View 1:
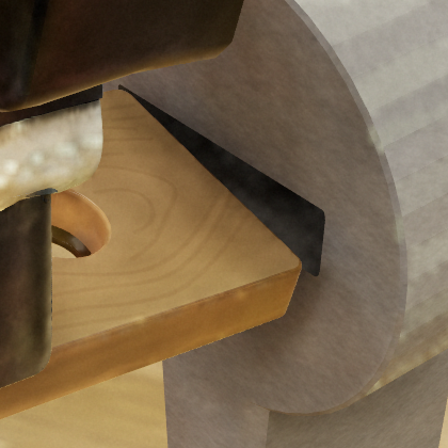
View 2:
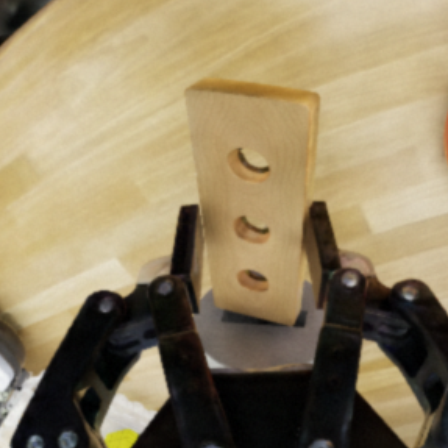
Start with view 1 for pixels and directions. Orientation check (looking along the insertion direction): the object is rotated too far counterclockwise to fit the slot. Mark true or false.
False
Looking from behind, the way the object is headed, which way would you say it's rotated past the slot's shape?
Clockwise.
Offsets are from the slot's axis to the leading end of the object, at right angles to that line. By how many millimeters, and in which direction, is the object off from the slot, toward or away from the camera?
3 mm toward the camera
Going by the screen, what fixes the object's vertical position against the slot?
Bring it higher
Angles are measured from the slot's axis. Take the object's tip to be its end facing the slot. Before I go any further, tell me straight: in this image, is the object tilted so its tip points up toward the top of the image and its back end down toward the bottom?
No
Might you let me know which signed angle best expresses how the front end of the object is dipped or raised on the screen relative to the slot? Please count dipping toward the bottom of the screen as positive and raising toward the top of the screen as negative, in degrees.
+7°
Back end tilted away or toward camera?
toward
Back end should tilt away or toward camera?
away
